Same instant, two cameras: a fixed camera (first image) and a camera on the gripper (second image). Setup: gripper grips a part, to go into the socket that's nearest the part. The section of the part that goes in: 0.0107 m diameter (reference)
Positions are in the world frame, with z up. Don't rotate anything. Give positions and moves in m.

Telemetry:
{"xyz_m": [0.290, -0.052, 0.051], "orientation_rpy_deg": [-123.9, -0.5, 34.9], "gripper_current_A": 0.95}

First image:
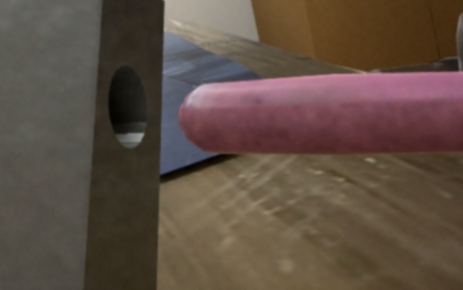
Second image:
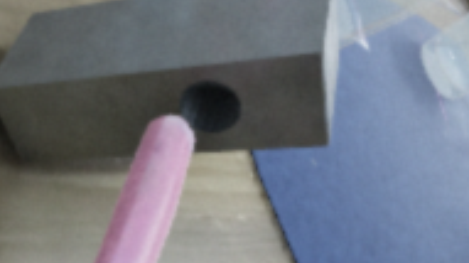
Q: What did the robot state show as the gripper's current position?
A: [0.290, -0.052, 0.051]
